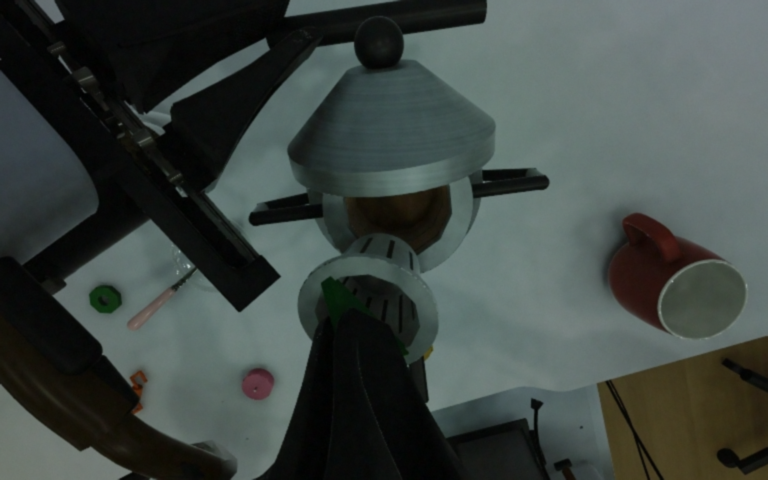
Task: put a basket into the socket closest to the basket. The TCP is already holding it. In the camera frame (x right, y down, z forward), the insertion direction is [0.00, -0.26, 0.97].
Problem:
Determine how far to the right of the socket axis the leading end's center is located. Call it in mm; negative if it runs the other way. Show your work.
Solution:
Leading end at (381,265), socket at (397,206)
Gap along the axis ≈ 4.8 mm
Pushed straight in, it lands at (381,262)
Its miss has a component of 15.7 px to the left
Scale that way ≈ 2.18 px/mm
Offset = 15.7 / 2.18 = 7.2 mm
Final answer: -7.2

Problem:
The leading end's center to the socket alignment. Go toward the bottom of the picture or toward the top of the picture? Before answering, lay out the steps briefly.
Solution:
Leading end at (381,265), socket at (397,206)
Gap along the axis ≈ 4.8 mm
Pushed straight in, it lands at (381,262)
Its miss has a component of 56.2 px toward the bottom of the picture
Scale that way ≈ 2.11 px/mm
Offset = 56.2 / 2.11 = 26.6 mm
Final answer: up

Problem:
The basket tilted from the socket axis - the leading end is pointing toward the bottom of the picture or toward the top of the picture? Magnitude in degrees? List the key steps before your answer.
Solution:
Leading end at (381,265)
30 mm back along its center line: (369,307)
If it were straight, that would be at (381,291)
The difference has a component of 17.2 px toward the bottom of the picture
At about 2.4 px/mm, that's 17.2 / 2.4 = 7.2 mm
Its back end leans asin(7.2 / 30) = 14° that way, so its leading end points toward the top of the picture
Final answer: 14° up
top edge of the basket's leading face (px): (380,232)
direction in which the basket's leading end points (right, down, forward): [0.15, -0.48, 0.86]
